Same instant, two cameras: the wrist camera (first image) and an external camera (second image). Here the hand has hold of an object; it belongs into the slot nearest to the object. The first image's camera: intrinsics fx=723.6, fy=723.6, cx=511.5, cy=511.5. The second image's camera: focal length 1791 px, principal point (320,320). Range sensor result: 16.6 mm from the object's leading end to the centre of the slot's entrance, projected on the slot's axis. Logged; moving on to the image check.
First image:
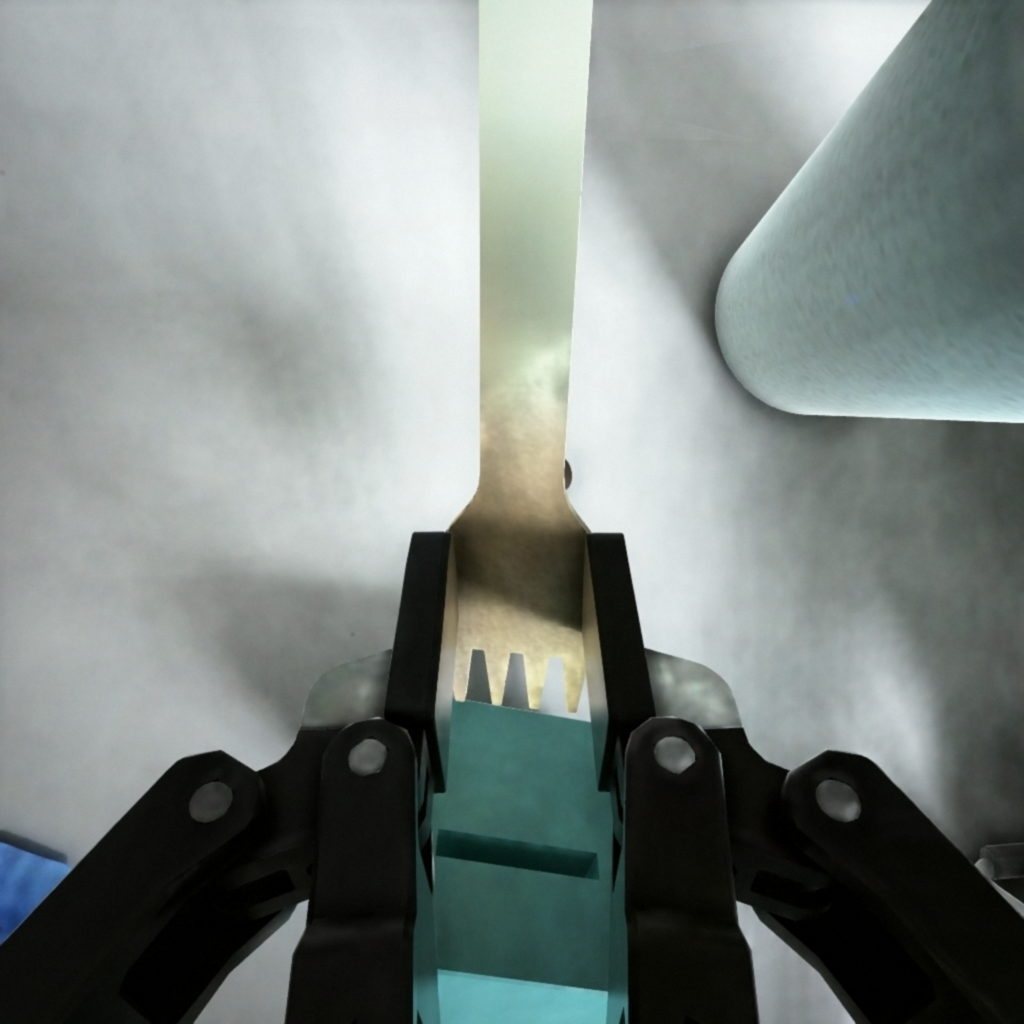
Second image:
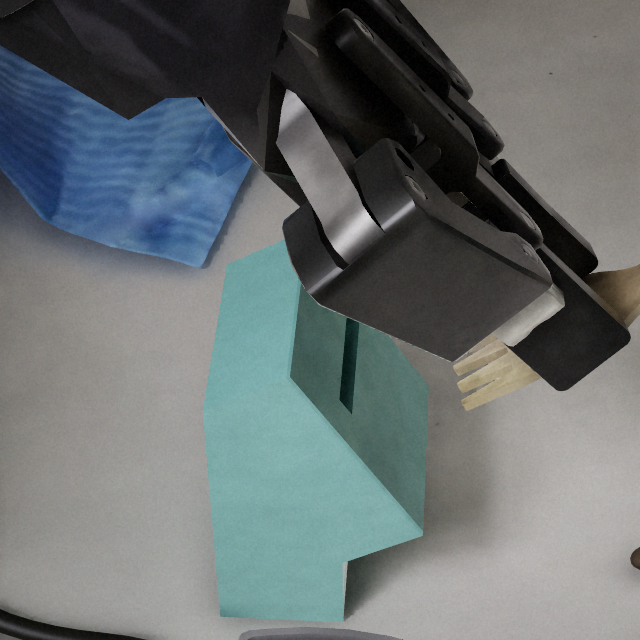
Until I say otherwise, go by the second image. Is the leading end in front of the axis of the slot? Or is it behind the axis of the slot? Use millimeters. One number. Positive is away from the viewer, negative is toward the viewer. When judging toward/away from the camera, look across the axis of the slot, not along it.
18

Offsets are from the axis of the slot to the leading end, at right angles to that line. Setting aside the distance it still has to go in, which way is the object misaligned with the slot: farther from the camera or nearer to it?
Farther

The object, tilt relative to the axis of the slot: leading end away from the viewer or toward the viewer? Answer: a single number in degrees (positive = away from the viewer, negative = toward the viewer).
-11

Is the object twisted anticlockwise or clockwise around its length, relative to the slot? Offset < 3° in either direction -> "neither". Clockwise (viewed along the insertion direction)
clockwise

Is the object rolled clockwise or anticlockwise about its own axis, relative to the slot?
clockwise

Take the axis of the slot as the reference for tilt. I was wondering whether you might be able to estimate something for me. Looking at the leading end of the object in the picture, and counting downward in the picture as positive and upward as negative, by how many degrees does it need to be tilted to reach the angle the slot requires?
-6°

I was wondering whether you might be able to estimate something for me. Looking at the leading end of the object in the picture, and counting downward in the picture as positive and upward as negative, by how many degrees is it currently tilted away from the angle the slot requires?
+6°

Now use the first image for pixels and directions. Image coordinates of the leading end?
(515,703)

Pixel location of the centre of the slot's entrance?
(518,854)

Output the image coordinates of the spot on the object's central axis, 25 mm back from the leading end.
(518,604)

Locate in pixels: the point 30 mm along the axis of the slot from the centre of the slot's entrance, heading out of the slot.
(560,751)

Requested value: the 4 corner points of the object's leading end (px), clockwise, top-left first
(456,693), (577,705), (577,713), (454,700)

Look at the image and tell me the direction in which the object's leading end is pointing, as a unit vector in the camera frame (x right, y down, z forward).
[-0.02, 0.87, 0.49]

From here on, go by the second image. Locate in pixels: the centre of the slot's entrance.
(349,358)

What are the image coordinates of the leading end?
(457,379)

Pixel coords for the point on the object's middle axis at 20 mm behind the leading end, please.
(531,341)

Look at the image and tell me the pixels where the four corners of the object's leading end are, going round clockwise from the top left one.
(449,348), (453,355), (466,411), (461,405)

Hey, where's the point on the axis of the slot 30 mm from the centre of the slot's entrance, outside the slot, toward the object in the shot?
(461,314)

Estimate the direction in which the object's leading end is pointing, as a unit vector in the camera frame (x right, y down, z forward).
[-0.86, 0.46, 0.22]

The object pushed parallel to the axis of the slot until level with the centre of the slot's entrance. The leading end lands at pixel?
(397,402)

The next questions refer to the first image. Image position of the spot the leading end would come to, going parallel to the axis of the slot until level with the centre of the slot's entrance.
(497,756)

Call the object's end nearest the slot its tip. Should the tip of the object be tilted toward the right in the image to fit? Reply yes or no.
no

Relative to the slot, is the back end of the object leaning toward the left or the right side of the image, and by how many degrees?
Toward the left side, 13 degrees

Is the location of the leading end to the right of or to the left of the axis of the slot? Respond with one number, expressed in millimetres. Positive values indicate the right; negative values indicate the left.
-11

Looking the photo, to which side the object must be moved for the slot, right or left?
Right
